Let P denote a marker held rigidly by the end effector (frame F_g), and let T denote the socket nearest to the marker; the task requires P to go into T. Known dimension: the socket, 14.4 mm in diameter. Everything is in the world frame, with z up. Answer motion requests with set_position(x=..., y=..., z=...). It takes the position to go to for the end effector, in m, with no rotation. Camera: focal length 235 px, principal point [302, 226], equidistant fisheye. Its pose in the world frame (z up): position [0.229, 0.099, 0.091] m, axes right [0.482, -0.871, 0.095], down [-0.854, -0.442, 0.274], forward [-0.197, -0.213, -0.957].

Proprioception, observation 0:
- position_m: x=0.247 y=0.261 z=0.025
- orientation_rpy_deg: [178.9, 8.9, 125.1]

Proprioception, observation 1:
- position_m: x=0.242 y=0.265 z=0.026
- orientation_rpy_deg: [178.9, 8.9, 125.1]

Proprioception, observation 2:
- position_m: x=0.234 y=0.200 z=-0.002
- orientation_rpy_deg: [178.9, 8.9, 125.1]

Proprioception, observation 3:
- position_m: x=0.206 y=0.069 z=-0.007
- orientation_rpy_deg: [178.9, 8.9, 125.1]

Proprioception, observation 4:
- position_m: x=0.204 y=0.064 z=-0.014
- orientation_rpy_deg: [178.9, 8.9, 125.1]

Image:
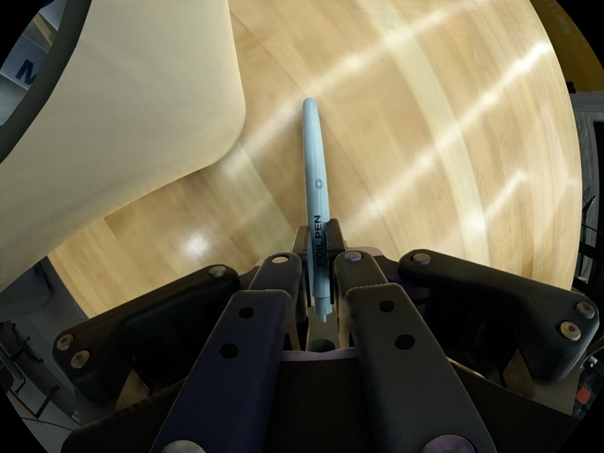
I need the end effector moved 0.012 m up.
set_position(x=0.204, y=0.064, z=-0.002)
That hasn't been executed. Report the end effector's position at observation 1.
x=0.242 y=0.265 z=0.026
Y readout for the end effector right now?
0.064
